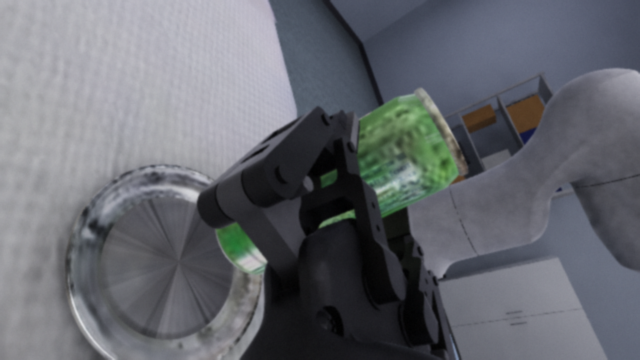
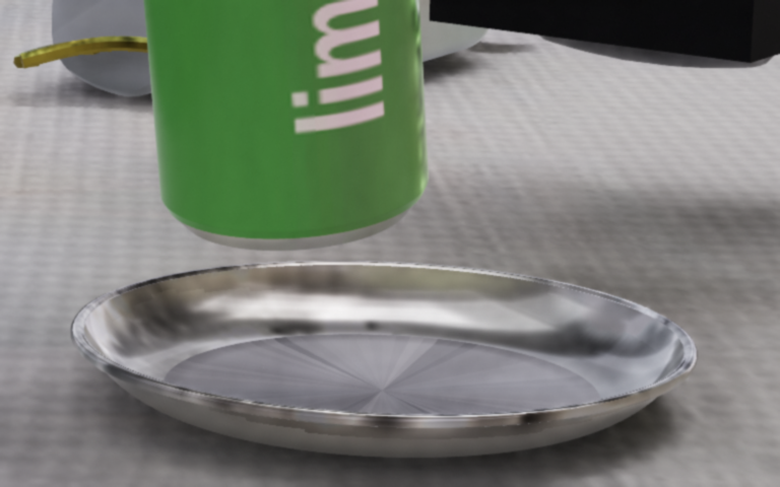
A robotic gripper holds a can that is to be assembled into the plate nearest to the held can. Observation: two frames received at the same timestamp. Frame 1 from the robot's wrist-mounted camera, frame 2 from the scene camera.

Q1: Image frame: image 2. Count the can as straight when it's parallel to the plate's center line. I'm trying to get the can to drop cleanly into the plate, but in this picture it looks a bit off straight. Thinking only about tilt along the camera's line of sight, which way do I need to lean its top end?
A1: Away from the camera

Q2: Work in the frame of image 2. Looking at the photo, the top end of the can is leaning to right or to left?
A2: left

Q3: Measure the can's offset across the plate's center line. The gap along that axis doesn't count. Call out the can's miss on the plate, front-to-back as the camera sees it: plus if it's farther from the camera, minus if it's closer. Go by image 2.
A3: -8.3 mm

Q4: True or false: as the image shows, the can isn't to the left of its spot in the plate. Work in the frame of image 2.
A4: False

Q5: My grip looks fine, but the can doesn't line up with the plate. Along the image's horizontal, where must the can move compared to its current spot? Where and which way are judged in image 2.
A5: To the right of it.

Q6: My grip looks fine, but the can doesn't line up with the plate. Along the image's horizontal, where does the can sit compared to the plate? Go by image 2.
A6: To the left of it.
